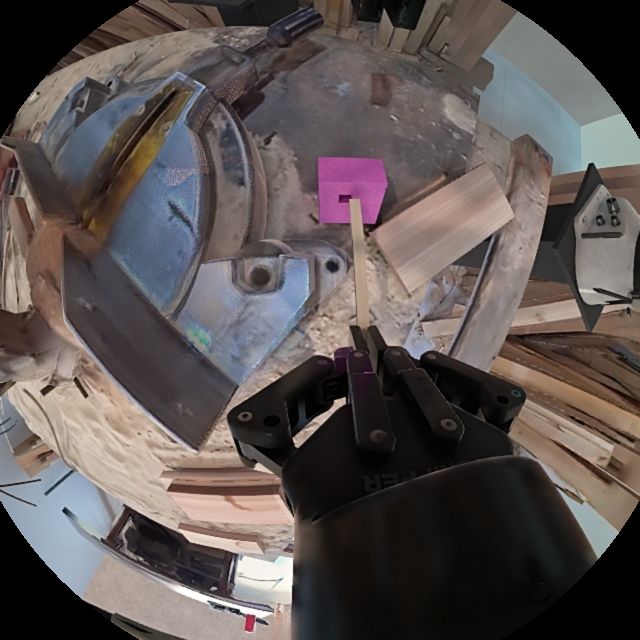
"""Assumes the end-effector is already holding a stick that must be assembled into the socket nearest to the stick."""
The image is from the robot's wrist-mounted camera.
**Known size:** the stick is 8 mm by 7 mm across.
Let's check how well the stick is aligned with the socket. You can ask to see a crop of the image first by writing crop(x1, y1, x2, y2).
crop(310, 160, 410, 260)
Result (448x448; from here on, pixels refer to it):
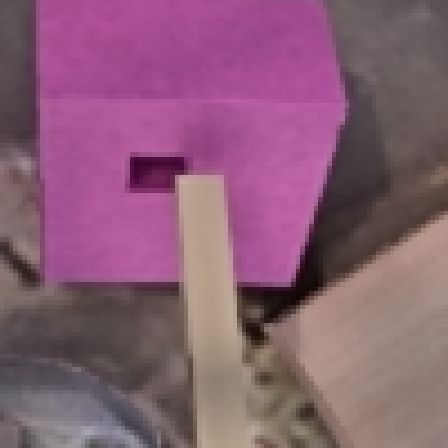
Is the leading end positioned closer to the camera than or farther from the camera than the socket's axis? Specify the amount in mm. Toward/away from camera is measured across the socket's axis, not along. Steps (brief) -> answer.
Leading end at (198, 185), socket at (159, 173)
Gap along the axis ≈ 7.9 mm
Pushed straight in, it lands at (194, 153)
Its miss has a component of 17.3 px closer to the camera
Scale that way ≈ 3.57 px/mm
Offset = 17.3 / 3.57 = 4.8 mm
Final answer: 4.8 mm closer
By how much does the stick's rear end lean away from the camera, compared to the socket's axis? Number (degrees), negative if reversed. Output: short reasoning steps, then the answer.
Leading end at (198, 185)
30 mm back along its center line: (211, 333)
If it were straight, that would be at (212, 324)
The difference has a component of 9.7 px farther from the camera
At about 3.31 px/mm, that's 9.7 / 3.31 = 2.9 mm
Its rear end leans asin(2.9 / 30) = 6° that way, so its leading end points closer to the camera
Final answer: 6
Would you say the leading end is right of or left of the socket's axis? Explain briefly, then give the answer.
Leading end at (198, 185), socket at (159, 173)
Gap along the axis ≈ 7.9 mm
Pushed straight in, it lands at (194, 153)
Its miss has a component of 36.9 px right
Scale that way ≈ 5.56 px/mm
Offset = 36.9 / 5.56 = 6.6 mm
Final answer: Right
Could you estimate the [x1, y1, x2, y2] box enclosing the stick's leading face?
[173, 174, 222, 196]
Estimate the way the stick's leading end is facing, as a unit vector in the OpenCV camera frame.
[-0.02, -0.99, 0.14]
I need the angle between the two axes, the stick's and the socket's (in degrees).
6
